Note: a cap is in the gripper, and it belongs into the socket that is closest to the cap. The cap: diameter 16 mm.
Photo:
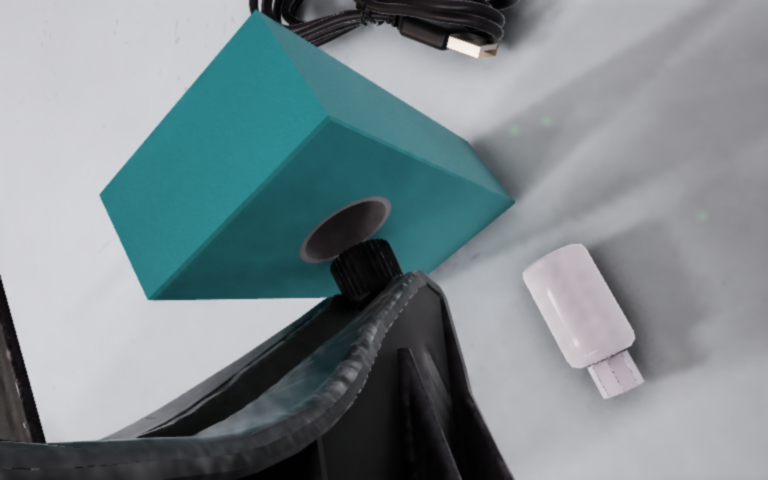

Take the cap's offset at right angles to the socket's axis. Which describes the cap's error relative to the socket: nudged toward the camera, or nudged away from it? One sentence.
It's nudged away from the camera.
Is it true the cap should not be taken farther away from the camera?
Yes
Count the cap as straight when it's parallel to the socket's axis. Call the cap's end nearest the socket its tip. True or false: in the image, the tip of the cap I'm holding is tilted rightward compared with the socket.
True
